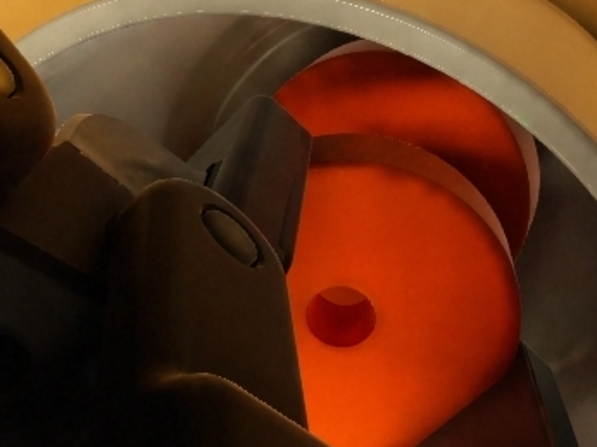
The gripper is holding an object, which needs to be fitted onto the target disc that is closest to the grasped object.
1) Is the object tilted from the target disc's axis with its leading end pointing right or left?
left
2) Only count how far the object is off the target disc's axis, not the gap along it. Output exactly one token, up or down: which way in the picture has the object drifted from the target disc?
down
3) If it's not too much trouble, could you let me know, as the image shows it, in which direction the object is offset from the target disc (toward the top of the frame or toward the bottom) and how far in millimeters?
Toward the bottom of the frame, 5.6 mm
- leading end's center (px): (352, 282)
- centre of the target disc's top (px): (380, 197)
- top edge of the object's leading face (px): (352, 128)
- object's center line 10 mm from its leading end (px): (350, 324)
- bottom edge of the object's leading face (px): (352, 417)
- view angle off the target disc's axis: 26°
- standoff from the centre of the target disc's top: 13.1 mm
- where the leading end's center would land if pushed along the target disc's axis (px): (382, 238)
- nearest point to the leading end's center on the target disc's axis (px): (349, 237)
